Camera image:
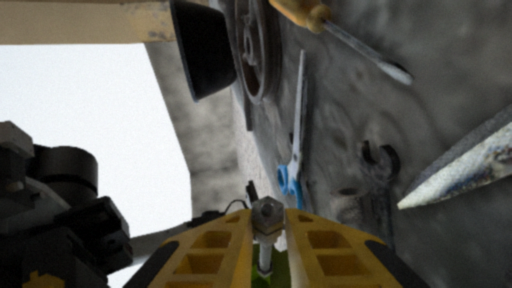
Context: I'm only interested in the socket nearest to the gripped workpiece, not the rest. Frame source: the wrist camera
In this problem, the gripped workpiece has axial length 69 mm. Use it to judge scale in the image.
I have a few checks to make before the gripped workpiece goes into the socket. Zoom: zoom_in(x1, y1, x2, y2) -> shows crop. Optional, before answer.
zoom_in(220, 188, 320, 288)
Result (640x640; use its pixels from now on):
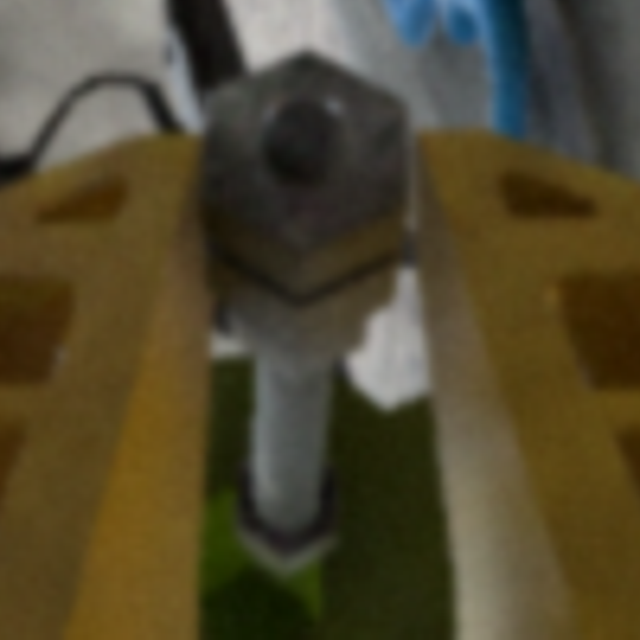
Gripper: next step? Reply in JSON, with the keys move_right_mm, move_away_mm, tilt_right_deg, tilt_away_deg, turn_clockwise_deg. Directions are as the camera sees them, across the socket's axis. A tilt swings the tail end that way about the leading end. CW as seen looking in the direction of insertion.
{"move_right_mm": -3.3, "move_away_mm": -3.0, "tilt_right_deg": 0, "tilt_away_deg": -1, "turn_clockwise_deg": 0}
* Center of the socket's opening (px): (251,563)
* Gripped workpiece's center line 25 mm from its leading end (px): (291,407)
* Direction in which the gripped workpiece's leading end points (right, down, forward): [0.01, 0.74, 0.68]
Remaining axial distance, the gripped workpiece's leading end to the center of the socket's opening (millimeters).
Can't tell exactly from nearly end-on: roughly 0 to 9 mm. A look from the side would help.
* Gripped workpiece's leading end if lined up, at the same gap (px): (251,544)
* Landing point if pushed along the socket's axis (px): (285,531)
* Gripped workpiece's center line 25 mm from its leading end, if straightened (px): (291,414)
